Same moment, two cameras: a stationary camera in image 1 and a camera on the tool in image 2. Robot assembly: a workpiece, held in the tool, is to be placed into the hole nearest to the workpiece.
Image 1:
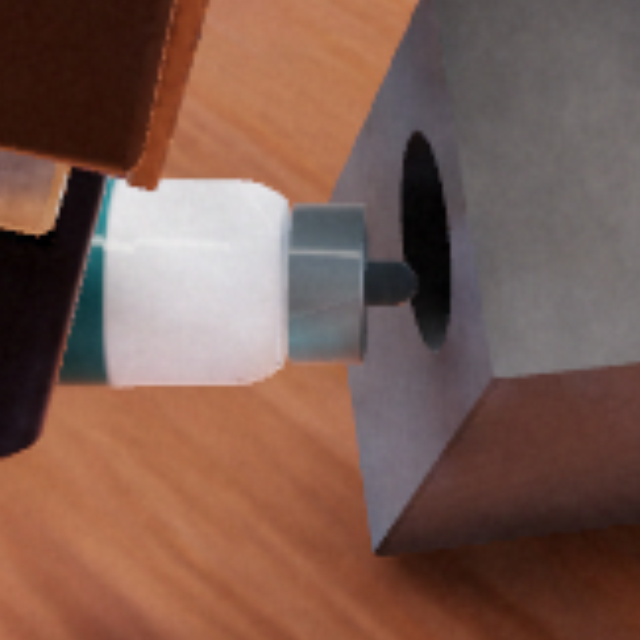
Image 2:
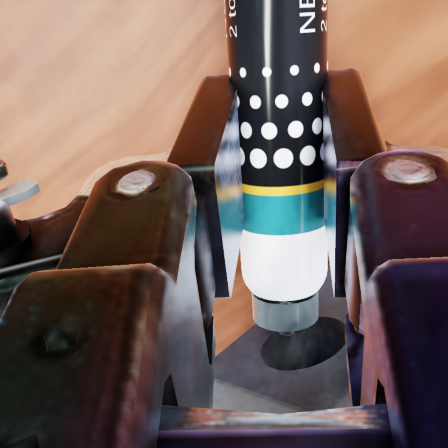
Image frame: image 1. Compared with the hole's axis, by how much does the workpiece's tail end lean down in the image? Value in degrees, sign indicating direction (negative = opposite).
-6
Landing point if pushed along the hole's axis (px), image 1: (433, 281)
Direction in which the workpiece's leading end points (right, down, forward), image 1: [1.00, 0.01, 0.08]

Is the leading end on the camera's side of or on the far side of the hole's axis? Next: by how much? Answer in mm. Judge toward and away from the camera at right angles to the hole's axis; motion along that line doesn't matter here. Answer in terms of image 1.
Camera's side, 1.7 mm

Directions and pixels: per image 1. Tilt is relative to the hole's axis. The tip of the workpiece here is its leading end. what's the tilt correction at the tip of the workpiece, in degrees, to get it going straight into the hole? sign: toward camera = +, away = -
-14°

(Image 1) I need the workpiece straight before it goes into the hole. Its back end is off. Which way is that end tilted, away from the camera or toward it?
Away from the camera.
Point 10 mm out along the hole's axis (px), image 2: (289, 299)
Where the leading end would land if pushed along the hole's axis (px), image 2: (288, 340)
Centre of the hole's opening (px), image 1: (425, 240)
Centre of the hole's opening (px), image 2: (303, 342)
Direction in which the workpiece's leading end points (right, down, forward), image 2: [0.06, 0.92, 0.39]
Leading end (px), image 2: (286, 335)
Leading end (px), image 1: (416, 283)
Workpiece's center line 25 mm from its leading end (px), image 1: (108, 282)
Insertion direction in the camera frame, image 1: [0.94, -0.06, 0.34]
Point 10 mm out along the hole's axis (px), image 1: (305, 252)
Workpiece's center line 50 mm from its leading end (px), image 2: (277, 74)
